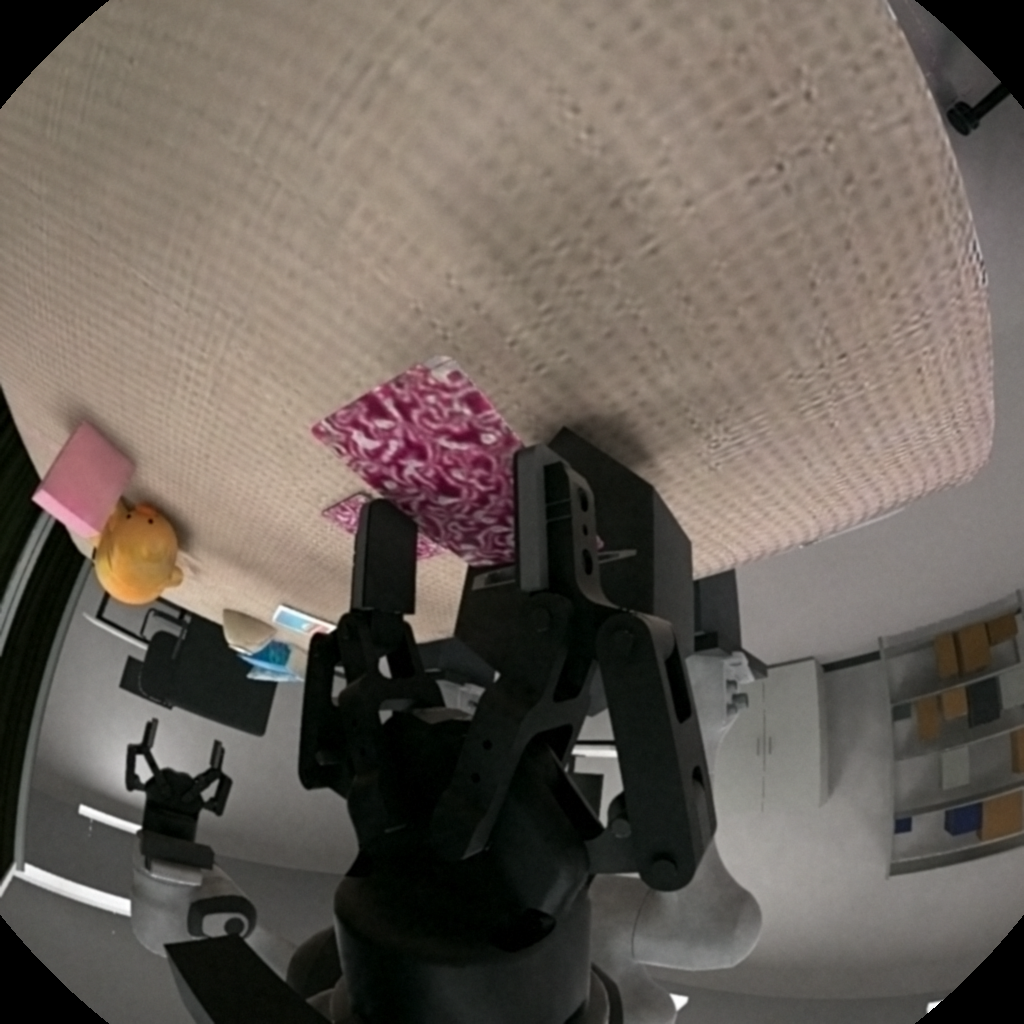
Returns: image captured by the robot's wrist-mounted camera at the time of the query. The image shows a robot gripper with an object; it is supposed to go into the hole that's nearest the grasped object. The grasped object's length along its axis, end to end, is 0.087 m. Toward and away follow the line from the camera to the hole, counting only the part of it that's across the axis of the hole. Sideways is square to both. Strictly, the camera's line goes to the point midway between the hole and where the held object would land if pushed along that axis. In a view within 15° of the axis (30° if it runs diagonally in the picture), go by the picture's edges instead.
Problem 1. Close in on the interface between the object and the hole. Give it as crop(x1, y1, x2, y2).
crop(240, 280, 690, 730)
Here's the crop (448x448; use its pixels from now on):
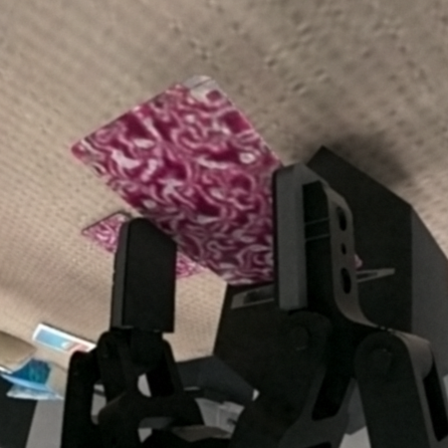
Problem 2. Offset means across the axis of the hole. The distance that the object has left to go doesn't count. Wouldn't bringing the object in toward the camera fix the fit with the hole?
No
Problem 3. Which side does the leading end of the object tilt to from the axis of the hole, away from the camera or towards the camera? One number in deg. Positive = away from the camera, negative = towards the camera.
+1
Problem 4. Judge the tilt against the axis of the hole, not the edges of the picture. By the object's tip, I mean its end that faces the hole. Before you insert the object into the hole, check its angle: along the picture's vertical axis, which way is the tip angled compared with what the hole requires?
Down
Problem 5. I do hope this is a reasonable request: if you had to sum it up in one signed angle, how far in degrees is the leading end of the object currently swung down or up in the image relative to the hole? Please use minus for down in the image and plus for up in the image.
-5°
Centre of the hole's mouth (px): [304, 285]
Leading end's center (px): [292, 277]
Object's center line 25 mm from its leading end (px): [255, 241]
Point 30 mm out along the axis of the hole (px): [258, 250]
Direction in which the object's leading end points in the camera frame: [0.54, 0.55, 0.64]
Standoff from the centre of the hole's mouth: 11.8 mm
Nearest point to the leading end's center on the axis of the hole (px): [287, 272]
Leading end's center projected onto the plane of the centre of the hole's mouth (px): [309, 289]
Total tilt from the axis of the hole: 5°
